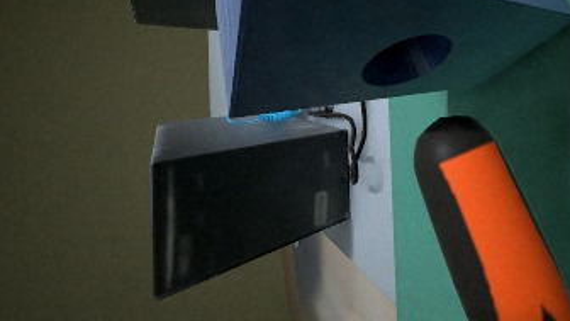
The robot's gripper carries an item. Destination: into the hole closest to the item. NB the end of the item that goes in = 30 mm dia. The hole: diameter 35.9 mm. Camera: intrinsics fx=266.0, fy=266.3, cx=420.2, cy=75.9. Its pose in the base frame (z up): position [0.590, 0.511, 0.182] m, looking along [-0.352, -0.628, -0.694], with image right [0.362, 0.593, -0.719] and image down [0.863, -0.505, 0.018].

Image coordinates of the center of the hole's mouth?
[408, 63]
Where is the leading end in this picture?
[439, 117]
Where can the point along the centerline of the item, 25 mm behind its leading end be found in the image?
[469, 189]
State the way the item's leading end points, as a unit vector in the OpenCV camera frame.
[-0.37, -0.88, 0.30]
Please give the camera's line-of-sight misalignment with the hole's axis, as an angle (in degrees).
66
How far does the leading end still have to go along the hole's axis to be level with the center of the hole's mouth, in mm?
23 mm
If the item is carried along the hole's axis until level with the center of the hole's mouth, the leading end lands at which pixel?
[415, 60]
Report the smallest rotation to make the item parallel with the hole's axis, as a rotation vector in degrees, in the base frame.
[0, -2, 2]
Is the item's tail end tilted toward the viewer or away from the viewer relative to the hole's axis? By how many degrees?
3° away
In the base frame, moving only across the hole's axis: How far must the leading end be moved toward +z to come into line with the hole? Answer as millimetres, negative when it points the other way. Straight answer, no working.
2
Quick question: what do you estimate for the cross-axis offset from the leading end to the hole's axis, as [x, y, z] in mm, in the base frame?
[0.0, -1.8, 2.2]
